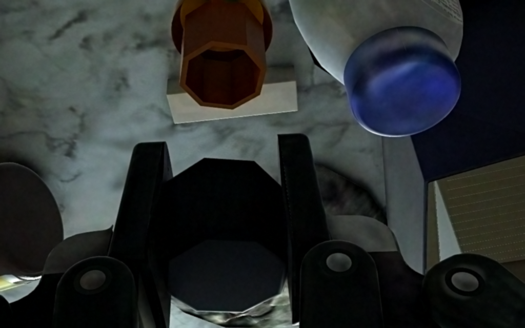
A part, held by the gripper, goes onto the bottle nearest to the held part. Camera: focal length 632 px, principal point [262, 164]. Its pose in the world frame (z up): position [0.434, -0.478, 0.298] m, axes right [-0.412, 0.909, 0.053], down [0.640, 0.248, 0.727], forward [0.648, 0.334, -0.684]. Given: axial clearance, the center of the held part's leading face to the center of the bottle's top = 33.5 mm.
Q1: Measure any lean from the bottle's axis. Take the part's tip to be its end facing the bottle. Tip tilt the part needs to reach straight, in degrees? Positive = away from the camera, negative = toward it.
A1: -4°
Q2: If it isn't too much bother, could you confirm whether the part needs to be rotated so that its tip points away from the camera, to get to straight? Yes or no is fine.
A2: No
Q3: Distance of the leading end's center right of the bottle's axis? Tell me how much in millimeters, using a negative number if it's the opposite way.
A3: -0.3
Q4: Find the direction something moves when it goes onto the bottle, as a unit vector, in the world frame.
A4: [0.00, 0.00, -1.00]
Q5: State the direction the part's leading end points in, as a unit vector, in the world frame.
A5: [0.07, 0.02, -1.00]
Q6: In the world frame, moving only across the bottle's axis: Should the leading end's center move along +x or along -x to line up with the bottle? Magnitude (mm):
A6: -x, 6.2 mm
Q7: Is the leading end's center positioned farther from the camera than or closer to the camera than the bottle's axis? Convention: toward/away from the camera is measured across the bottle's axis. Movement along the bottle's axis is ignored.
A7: farther
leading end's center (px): [223, 198]
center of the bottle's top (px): [222, 77]
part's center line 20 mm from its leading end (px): [225, 271]
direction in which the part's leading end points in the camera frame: [-0.06, -0.67, 0.74]
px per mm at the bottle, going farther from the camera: 3.2
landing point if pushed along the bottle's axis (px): [221, 97]
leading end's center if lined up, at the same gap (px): [224, 177]
